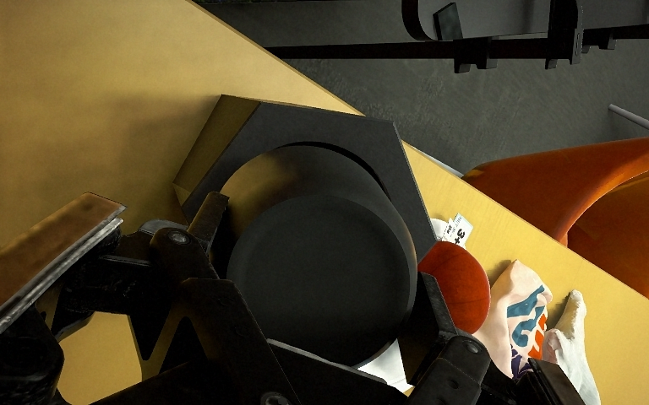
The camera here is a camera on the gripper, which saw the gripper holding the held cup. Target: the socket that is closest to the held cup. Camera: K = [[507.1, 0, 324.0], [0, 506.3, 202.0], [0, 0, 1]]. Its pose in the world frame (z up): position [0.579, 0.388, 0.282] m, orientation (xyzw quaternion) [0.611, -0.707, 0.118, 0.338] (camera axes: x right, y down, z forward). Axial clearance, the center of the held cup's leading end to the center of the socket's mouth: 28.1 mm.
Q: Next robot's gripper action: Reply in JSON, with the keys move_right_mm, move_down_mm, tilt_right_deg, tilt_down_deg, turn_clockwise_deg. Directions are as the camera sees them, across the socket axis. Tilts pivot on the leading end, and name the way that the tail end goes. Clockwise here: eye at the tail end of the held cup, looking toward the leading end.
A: {"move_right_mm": 3.9, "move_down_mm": 0.5, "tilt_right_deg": -3, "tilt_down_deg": 4, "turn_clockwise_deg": 0}
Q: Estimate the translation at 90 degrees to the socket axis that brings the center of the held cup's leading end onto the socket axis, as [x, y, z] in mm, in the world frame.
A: [-0.6, -3.1, 2.3]
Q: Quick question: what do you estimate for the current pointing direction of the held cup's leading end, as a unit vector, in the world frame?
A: [-0.21, -0.52, -0.83]
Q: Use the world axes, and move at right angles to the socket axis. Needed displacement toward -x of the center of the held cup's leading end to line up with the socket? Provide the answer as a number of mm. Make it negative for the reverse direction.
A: +1
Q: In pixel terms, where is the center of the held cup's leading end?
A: (304,238)
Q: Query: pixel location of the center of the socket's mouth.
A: (311,224)
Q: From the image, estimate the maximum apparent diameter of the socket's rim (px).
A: 168 px
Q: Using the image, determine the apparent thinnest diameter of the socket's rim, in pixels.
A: 160 px
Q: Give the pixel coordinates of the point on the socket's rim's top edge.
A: (311,139)
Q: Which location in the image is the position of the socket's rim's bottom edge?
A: (311,304)
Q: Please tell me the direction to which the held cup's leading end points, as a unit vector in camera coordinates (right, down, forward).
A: [-0.10, -0.12, 0.99]
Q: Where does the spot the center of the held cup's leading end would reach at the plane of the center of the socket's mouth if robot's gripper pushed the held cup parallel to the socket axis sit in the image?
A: (303,223)
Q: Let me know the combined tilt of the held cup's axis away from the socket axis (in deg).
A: 4.9 degrees
